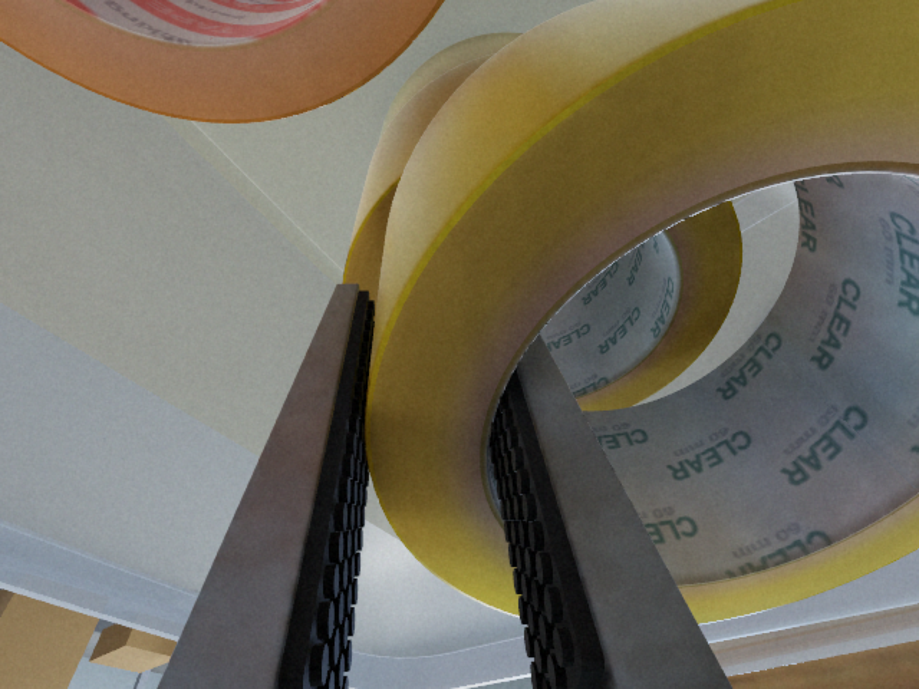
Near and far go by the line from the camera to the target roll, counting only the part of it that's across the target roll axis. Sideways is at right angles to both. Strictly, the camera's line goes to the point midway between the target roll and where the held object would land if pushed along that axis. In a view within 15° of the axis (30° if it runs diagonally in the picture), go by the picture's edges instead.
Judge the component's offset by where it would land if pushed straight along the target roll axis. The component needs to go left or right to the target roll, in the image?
Left
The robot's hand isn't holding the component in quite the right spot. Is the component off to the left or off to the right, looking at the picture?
It's off to the right.
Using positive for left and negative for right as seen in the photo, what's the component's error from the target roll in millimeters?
-24.6 mm
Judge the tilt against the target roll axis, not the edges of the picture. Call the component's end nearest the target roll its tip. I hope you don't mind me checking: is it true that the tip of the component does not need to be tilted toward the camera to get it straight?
No
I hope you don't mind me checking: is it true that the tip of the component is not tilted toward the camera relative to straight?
Yes
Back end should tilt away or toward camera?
away
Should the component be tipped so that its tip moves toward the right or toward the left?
Its tip should move toward the right.
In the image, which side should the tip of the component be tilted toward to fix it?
Right
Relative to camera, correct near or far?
Far
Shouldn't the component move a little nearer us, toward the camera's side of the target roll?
No
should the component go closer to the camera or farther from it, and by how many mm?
farther from the camera, 14.6 mm
